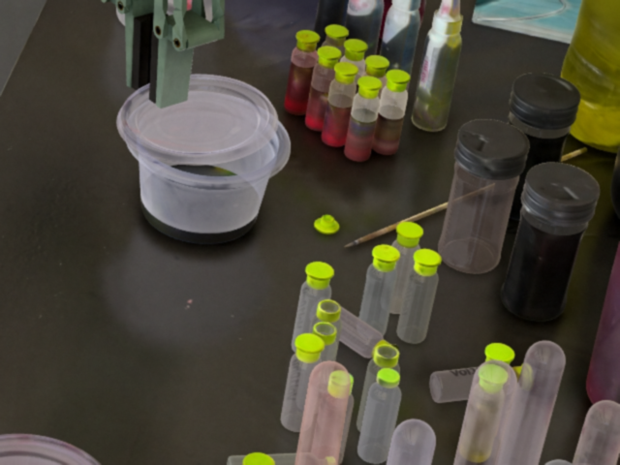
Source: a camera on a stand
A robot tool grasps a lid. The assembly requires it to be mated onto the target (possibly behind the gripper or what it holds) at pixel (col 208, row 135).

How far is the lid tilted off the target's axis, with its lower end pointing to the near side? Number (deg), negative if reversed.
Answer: 0.2
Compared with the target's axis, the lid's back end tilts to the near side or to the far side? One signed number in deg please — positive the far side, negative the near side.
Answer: 0.2
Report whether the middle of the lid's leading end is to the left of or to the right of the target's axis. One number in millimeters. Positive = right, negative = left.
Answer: -7.8
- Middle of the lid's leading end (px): (197,121)
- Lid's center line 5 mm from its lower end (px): (197,115)
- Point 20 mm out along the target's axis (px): (211,108)
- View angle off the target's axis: 56.8°
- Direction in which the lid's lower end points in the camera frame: [-0.02, 0.81, 0.58]
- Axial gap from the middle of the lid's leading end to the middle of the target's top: 8.4 mm
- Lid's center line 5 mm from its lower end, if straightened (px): (198,115)
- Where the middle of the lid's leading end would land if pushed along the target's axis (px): (196,133)
